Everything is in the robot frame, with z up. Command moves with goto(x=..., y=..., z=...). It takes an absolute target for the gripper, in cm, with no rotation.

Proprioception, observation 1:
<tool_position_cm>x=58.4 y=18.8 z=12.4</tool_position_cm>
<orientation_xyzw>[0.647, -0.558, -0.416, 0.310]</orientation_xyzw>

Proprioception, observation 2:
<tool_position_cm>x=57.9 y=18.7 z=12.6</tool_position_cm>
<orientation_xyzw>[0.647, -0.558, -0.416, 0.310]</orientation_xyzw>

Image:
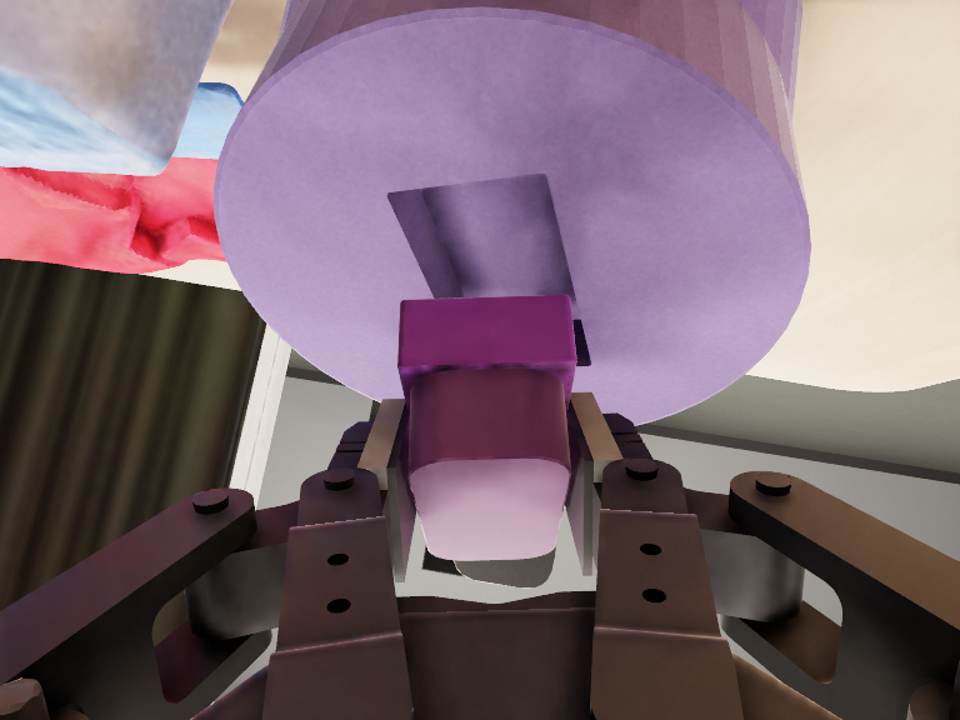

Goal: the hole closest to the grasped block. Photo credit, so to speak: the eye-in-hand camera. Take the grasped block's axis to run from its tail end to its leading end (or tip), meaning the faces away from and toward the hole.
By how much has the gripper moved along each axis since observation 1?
x=-0.5 y=-0.1 z=0.2
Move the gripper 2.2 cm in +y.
goto(x=57.9, y=20.9, z=12.6)
